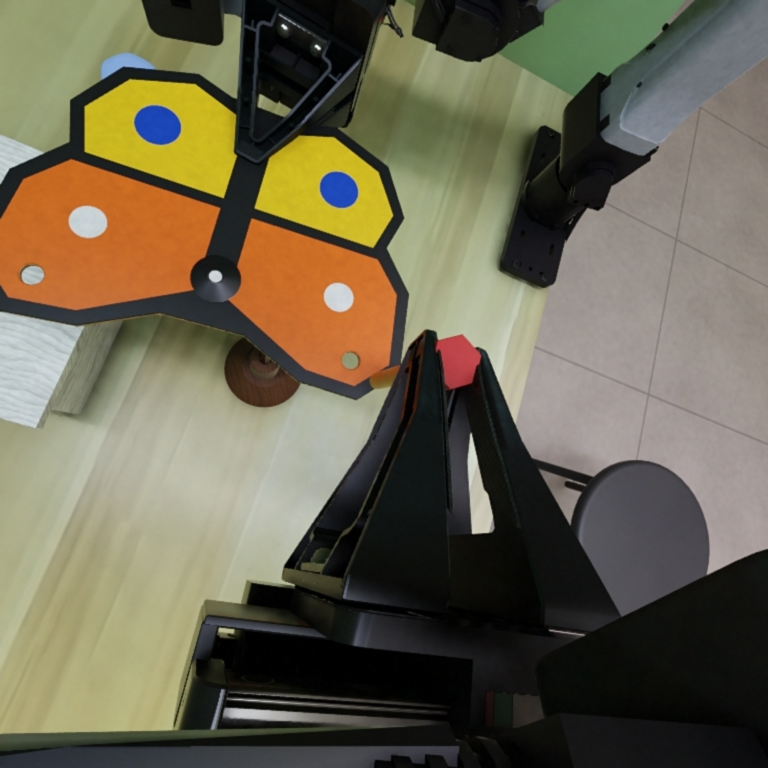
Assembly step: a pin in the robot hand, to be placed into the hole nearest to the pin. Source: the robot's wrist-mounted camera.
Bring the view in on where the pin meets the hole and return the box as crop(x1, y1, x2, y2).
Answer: crop(300, 330, 430, 460)
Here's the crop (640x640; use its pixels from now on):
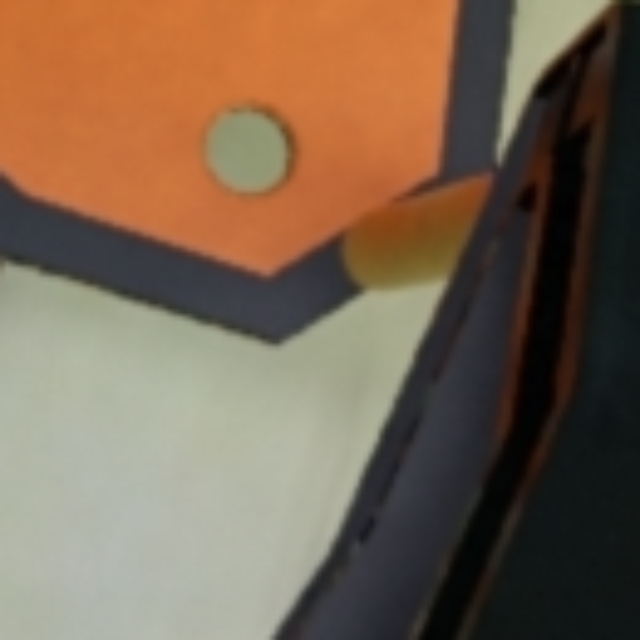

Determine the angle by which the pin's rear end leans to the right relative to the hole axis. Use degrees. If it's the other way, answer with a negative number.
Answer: 2.6

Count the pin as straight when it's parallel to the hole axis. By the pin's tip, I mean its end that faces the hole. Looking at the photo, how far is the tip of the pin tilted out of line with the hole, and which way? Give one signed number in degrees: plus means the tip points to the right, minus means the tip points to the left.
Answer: -2.6°

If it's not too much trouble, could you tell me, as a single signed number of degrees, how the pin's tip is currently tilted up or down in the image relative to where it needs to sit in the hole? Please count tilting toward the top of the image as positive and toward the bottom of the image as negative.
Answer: +3.9°

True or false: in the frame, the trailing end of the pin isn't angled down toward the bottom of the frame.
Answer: False

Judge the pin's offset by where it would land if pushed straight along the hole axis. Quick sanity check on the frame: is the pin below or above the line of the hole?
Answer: Below

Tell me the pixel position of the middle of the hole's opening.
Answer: (249, 148)

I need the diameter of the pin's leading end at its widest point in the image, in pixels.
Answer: 83 px

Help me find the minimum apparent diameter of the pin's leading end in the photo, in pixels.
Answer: 79 px

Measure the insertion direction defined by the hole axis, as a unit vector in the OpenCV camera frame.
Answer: [-0.26, 0.13, 0.96]

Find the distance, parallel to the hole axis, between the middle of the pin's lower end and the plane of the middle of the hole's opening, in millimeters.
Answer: 28.1 mm

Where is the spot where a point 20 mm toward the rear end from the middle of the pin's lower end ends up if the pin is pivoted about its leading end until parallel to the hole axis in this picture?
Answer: (434, 219)

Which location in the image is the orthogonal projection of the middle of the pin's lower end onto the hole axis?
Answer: (305, 94)

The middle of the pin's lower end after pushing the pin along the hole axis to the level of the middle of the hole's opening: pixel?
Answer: (313, 288)

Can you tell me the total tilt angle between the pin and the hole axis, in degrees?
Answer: 4.6°
